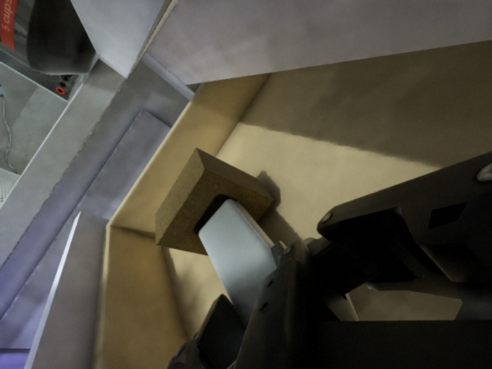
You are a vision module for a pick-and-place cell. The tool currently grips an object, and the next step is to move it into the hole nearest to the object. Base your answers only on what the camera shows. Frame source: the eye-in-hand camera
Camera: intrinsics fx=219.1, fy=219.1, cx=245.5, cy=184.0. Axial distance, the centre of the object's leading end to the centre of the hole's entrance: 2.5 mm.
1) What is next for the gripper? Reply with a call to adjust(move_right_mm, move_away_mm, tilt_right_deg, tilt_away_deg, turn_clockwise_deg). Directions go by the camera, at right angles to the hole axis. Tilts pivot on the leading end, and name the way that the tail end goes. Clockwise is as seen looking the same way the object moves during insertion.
adjust(-2.1, 0.0, -9, -3, -11)

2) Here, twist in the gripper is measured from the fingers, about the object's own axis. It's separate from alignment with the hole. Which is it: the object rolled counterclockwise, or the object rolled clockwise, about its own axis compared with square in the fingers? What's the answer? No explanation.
Counterclockwise

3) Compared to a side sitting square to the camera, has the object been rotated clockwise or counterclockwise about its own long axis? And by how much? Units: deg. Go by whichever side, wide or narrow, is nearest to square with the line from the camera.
22 deg counterclockwise
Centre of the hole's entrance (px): x=216, y=217
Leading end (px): x=219, y=218
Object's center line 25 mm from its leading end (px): x=232, y=238
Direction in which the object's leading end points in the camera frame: [-0.49, -0.50, 0.72]
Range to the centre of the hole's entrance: 18.3 cm
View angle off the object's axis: 46 deg
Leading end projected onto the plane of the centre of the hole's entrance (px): x=218, y=216
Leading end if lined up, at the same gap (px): x=216, y=219
